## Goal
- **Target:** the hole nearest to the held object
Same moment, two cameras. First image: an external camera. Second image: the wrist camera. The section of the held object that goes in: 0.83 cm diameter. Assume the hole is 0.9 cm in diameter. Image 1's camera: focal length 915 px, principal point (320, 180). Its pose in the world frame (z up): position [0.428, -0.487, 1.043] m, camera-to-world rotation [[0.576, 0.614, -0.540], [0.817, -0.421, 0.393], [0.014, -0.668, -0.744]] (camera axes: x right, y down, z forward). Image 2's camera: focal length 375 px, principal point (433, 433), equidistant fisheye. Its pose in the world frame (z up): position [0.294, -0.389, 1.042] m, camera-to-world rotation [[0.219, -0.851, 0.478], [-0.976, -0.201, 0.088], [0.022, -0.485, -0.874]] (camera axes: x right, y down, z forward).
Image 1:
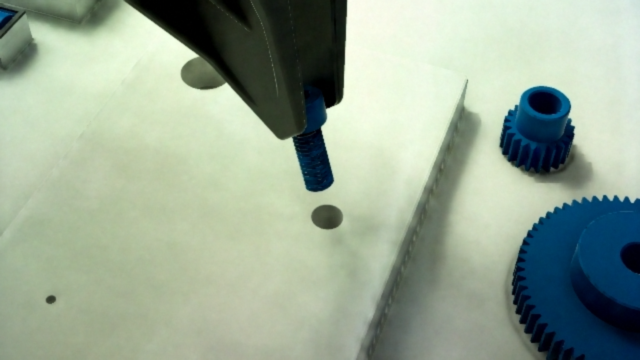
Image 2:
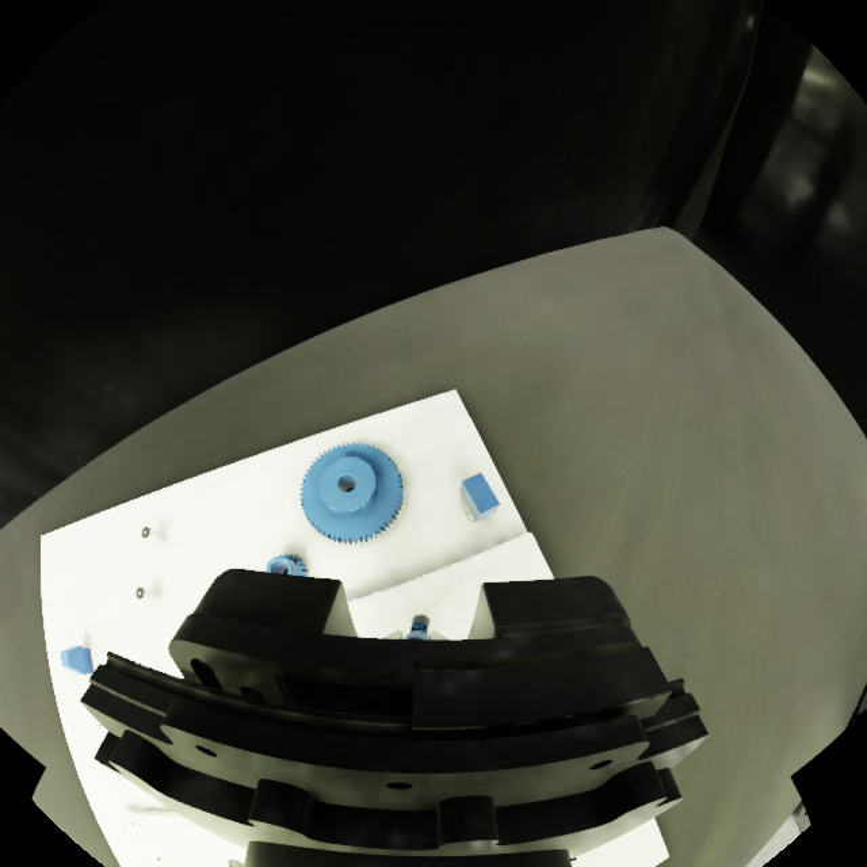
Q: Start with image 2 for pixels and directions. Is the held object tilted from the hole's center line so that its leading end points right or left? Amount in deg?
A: Right, 1.9°
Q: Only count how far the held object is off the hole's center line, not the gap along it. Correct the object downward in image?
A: No
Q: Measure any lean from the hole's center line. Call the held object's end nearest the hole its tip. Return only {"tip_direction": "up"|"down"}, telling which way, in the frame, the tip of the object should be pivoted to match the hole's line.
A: {"tip_direction": "down"}
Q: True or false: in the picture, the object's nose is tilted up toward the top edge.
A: True
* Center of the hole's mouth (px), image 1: (327, 216)
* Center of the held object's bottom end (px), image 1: (319, 183)
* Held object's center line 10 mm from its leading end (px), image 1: (312, 154)
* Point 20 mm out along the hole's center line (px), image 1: (328, 169)
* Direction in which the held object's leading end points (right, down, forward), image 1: [0.20, 0.81, 0.55]
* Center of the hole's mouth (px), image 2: (420, 622)
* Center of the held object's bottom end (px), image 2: (419, 628)
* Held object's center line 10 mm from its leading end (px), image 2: (418, 635)
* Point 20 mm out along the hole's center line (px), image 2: (420, 621)
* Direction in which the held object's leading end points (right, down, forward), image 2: [0.01, 0.18, 0.98]
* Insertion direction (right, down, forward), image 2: [-0.02, 0.49, 0.87]
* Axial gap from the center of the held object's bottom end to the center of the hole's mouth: 10.9 mm
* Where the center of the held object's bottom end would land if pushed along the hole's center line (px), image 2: (419, 628)
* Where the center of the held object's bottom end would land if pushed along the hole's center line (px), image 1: (319, 209)
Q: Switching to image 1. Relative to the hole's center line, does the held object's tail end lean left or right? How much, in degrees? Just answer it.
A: Left, 12.7°
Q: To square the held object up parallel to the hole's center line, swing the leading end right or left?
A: Left
